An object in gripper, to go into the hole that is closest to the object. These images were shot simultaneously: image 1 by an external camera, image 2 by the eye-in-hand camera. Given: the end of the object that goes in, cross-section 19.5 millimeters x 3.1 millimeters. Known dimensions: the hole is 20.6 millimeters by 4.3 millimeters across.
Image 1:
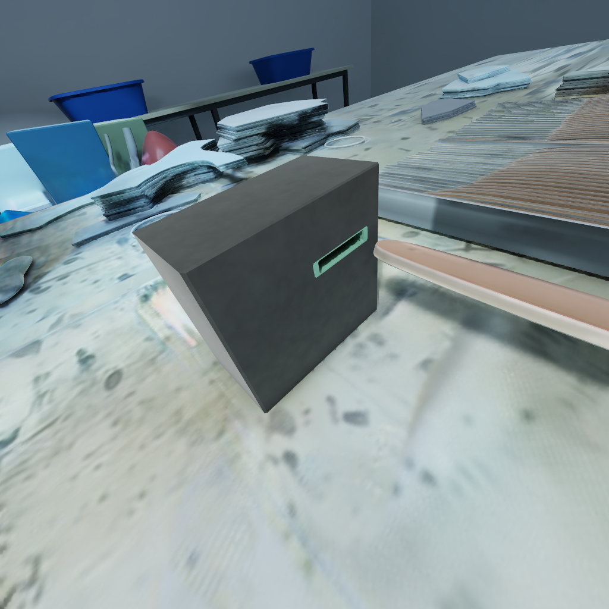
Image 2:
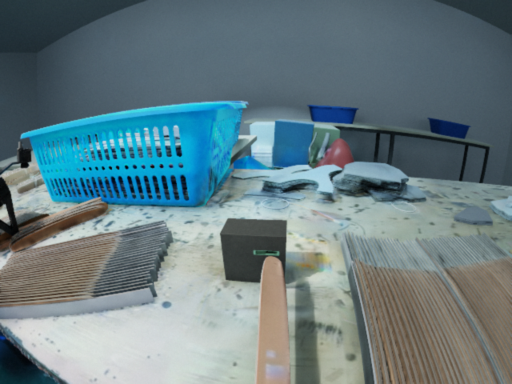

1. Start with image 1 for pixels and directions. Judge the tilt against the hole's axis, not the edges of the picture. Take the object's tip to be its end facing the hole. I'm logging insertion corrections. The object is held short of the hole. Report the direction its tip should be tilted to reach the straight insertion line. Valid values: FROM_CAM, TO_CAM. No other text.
FROM_CAM
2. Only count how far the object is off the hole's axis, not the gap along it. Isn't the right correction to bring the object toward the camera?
Yes
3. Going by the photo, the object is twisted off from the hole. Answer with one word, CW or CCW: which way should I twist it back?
CCW
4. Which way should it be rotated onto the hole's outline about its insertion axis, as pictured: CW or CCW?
CCW
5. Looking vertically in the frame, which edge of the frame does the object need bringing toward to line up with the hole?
The bottom edge
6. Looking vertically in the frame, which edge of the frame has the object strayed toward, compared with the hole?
The top edge
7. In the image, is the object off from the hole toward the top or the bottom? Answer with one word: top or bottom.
top
